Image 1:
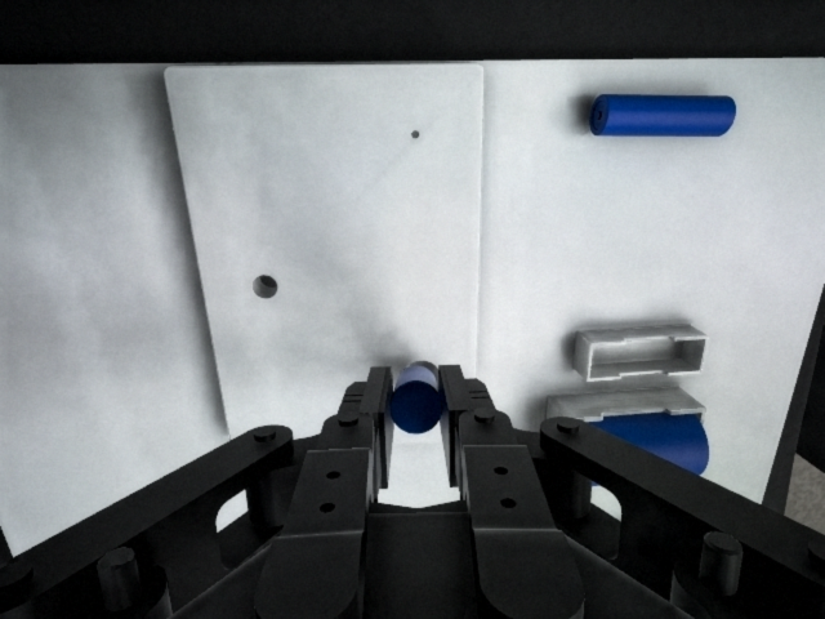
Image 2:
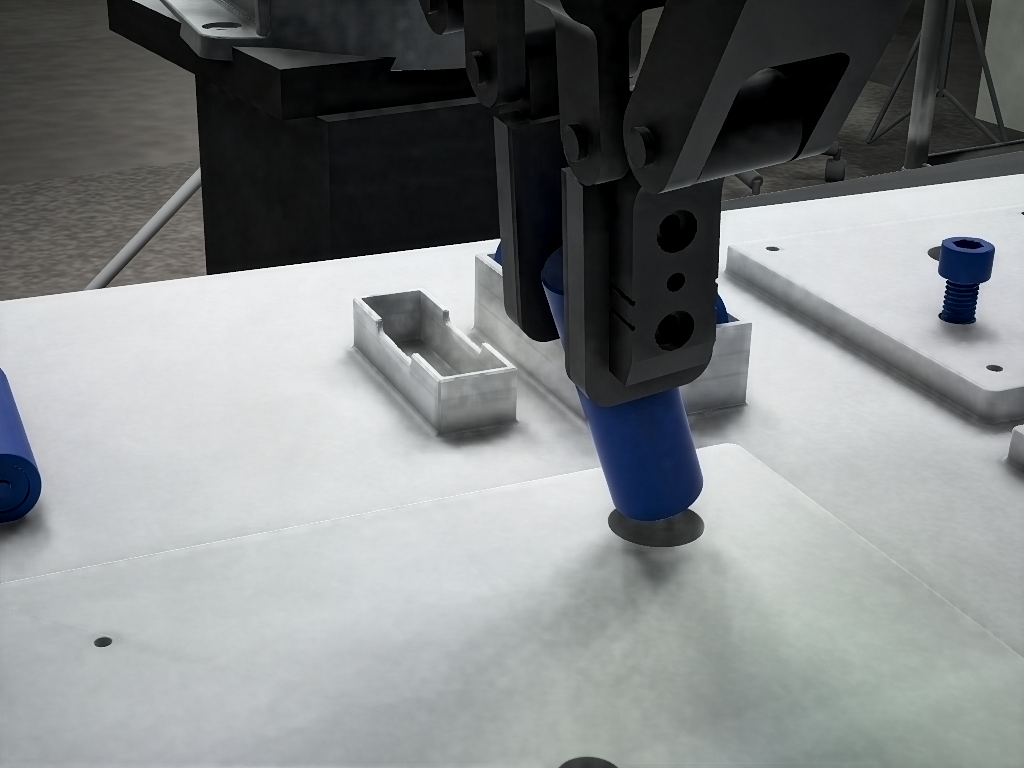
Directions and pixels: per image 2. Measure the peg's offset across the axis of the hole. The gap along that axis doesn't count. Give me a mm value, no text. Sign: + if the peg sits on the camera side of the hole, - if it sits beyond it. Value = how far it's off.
3.0
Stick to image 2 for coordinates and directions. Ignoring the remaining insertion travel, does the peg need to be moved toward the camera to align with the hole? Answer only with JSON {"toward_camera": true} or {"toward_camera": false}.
{"toward_camera": false}
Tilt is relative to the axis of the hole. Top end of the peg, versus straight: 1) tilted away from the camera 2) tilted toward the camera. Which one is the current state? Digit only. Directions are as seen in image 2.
2
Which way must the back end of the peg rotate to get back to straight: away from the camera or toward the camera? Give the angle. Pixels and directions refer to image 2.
Away from the camera, 17°
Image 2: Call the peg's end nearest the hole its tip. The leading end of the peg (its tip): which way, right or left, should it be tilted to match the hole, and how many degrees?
Left, 15°
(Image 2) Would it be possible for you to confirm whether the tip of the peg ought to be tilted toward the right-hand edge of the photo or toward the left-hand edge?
It ought to be tilted toward the left-hand edge.
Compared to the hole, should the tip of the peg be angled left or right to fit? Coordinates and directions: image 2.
Left.
